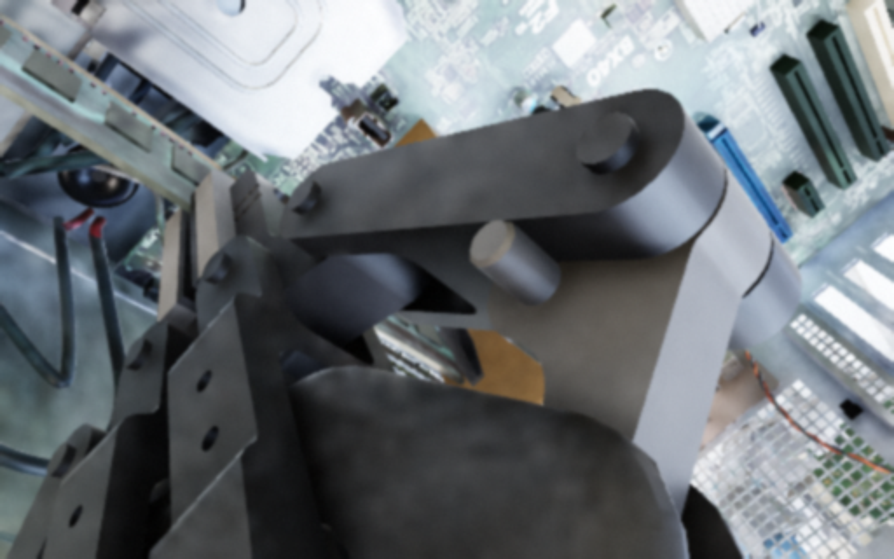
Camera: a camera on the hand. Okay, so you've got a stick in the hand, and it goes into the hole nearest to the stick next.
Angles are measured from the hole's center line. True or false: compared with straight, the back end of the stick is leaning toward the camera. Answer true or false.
false
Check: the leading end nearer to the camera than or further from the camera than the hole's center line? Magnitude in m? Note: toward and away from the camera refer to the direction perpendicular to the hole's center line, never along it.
nearer, 0.003 m
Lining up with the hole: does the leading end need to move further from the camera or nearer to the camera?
further
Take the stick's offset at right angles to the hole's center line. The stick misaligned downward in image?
Yes
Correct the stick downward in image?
No
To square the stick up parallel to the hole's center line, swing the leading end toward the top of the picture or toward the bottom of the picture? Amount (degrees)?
0°
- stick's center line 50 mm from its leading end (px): [303, 252]
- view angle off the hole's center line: 50°
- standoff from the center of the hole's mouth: 0.003 m
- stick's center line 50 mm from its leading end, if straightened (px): [306, 254]
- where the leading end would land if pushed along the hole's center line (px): [452, 351]
